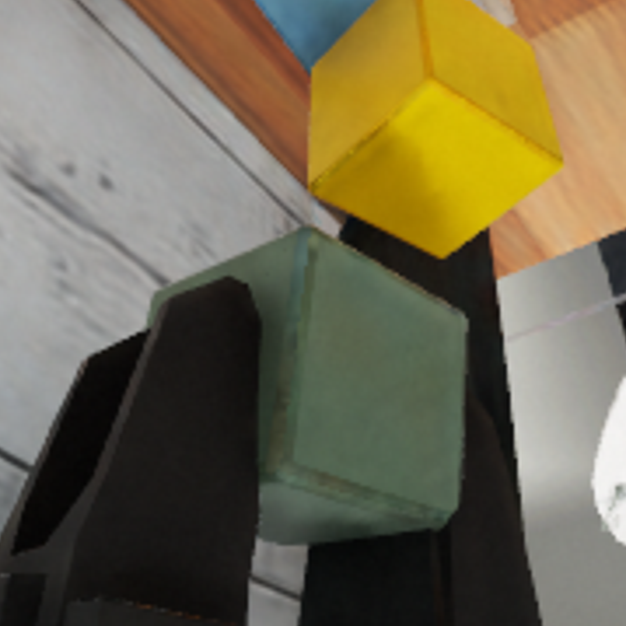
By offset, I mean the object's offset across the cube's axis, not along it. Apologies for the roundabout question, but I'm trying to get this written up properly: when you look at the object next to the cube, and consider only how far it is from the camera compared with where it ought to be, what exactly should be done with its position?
Move it farther from the camera

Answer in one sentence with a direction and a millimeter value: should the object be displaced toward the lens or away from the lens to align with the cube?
It should be displaced 2.6 mm away from the lens.

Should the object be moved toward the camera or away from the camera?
away from the camera

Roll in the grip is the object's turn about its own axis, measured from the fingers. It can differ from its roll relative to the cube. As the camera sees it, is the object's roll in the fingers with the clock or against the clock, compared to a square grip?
with the clock

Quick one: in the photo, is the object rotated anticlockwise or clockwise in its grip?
It's rotated clockwise in its grip.

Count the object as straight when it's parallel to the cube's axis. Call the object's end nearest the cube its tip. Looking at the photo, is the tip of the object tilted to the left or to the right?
To the right.

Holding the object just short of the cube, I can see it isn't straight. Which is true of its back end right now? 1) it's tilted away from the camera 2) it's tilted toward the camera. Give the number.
1

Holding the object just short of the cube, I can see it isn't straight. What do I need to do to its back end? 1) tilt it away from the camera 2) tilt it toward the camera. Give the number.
2

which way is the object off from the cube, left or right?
left

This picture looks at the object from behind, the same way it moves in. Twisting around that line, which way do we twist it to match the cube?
Counterclockwise.
